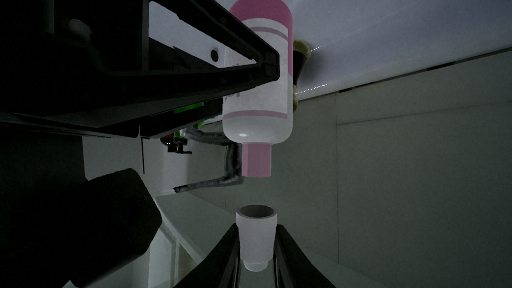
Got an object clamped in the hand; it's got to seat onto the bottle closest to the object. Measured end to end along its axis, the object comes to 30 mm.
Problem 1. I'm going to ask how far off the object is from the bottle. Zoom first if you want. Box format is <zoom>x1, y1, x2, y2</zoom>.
<zoom>180, 138, 330, 288</zoom>
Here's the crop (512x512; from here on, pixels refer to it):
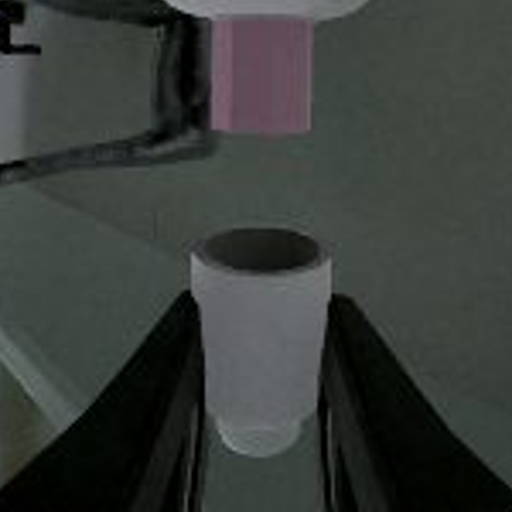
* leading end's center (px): (262, 247)
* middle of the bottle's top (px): (261, 127)
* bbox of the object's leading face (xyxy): [192, 223, 331, 277]
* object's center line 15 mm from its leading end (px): (260, 337)
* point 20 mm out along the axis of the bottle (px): (259, 239)
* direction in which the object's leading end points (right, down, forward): [0.02, -1.00, 0.05]
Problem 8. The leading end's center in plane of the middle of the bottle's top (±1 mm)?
no
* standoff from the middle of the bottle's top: 19.6 mm
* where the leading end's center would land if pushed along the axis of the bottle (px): (264, 131)
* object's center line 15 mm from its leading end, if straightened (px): (260, 337)
